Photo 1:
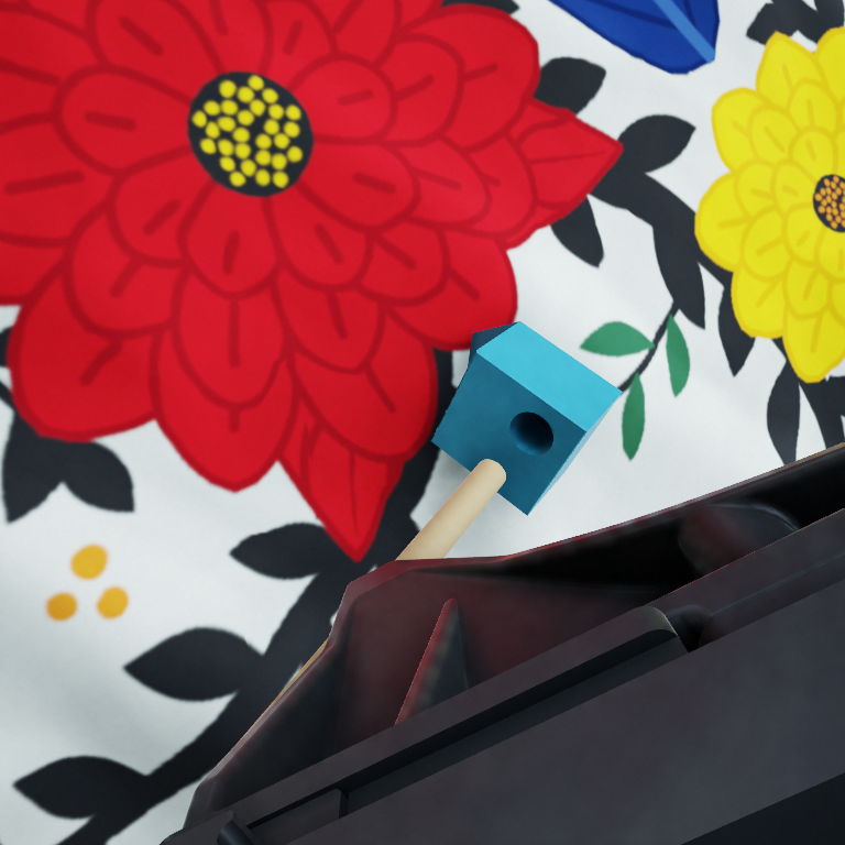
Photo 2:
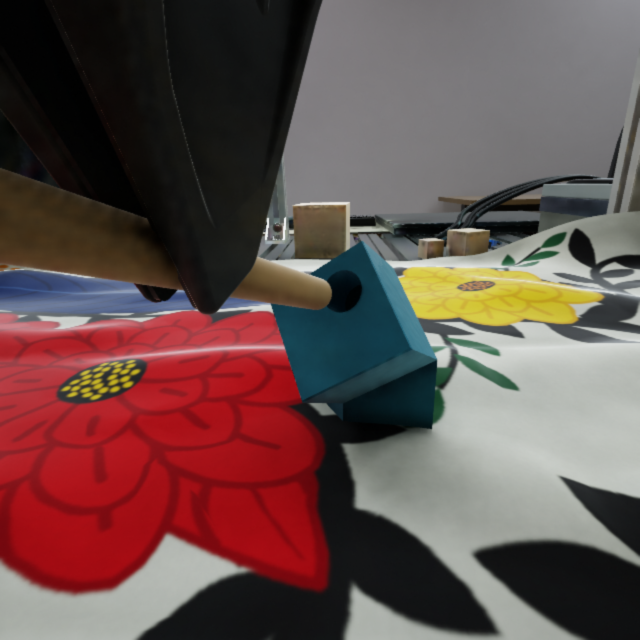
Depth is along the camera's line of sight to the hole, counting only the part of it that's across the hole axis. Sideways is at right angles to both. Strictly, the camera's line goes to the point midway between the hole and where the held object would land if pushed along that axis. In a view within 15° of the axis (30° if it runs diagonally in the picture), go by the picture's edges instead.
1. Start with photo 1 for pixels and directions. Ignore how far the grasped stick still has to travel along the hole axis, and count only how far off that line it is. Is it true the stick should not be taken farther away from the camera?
Yes

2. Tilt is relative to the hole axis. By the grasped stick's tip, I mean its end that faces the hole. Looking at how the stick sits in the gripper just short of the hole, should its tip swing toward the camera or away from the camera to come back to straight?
Its tip should swing 11° away from the camera.

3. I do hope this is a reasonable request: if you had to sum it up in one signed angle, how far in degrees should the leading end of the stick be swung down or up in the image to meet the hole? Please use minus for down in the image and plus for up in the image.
-5°

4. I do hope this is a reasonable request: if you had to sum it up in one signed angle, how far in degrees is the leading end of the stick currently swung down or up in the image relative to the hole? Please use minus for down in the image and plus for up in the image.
+5°
